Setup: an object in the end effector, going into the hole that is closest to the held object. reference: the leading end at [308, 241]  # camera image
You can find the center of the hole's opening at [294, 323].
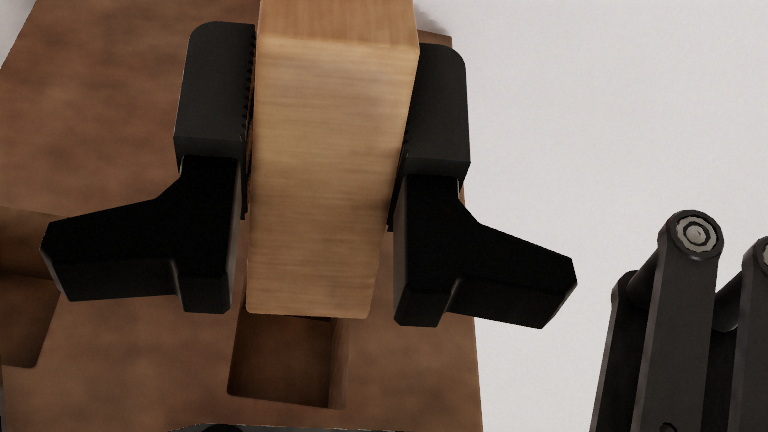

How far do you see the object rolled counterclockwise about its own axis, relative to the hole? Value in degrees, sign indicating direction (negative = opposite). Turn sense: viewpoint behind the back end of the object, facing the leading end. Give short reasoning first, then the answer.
Across its leading end, its midline runs from [251, 238] to [364, 245]
Matched to the hole, that would run from [252, 236] to [364, 247]
So it's rolled about 3° counterclockwise
Answer: 3

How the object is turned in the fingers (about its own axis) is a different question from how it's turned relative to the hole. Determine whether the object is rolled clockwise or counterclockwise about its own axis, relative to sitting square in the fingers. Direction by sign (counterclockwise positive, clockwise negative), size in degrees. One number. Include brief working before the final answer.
Across its leading end, its midline runs from [251, 238] to [364, 245]
Square in the fingers, that would run from [251, 237] to [364, 245]
So it's rolled about 1° counterclockwise
Answer: 1

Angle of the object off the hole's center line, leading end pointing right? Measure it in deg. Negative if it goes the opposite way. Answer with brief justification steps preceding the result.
Leading end at [308, 241]
30 mm back along its center line: [327, 77]
If it were straight, that would be at [349, 86]
The difference has a component of 24.1 px left
At about 7.95 px/mm, that's 24.1 / 7.95 = 3.0 mm
Its back end leans asin(3.0 / 30) = 6° that way, so its leading end points right
Answer: 6

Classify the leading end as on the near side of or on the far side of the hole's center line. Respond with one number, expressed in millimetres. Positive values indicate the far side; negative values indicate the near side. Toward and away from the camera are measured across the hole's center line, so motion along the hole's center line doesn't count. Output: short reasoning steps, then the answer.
Leading end at [308, 241], hole at [294, 323]
Gap along the axis ≈ 27.3 mm
Pushed straight in, it lands at [281, 345]
Its miss has a component of 24.2 px to the near side
Scale that way ≈ 4.67 px/mm
Offset = 24.2 / 4.67 = 5.2 mm
Answer: -5.2

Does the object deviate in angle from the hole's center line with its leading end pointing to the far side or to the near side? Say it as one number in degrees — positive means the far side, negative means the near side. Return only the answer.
-1

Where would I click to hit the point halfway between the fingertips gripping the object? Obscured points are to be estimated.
[327, 56]

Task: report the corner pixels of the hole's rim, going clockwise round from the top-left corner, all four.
[249, 246], [352, 263], [346, 411], [225, 394]

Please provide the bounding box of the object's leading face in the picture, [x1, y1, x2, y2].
[245, 172, 368, 321]

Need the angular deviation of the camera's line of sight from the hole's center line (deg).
37

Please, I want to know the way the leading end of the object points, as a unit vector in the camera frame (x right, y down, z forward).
[-0.14, 0.71, 0.69]

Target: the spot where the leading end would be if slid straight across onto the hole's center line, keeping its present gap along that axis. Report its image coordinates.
[322, 219]
